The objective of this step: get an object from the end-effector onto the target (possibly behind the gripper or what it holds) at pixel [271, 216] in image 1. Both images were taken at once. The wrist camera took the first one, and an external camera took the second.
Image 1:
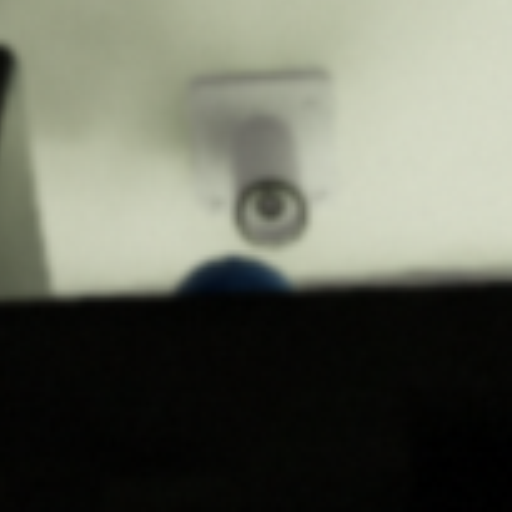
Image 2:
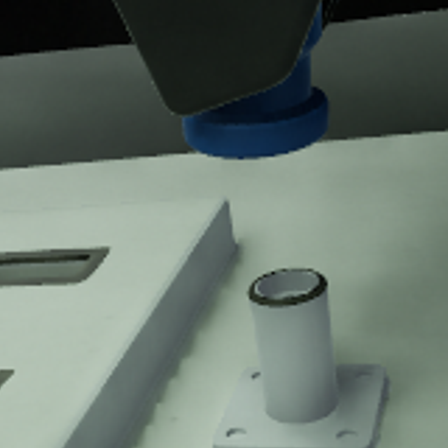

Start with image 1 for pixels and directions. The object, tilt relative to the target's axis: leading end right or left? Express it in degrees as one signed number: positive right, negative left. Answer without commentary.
-1
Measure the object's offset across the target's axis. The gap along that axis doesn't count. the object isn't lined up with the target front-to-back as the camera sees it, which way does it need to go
forward, toward the camera
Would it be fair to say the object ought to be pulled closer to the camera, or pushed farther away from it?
pulled
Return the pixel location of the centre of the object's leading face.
(234, 321)
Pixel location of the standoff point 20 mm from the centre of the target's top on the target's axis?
(283, 332)
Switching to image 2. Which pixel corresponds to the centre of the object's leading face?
(256, 135)
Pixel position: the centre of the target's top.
(286, 283)
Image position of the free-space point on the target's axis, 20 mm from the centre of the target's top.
(262, 89)
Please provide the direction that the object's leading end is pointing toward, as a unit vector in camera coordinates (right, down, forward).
[0.10, 0.80, 0.59]
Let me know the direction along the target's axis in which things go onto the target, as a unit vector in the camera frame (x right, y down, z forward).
[0.18, 0.82, 0.54]
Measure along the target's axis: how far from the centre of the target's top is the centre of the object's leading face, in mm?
14 mm
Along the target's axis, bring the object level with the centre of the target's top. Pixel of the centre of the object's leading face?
(273, 265)
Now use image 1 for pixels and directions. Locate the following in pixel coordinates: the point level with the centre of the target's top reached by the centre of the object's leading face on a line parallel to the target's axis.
(229, 239)
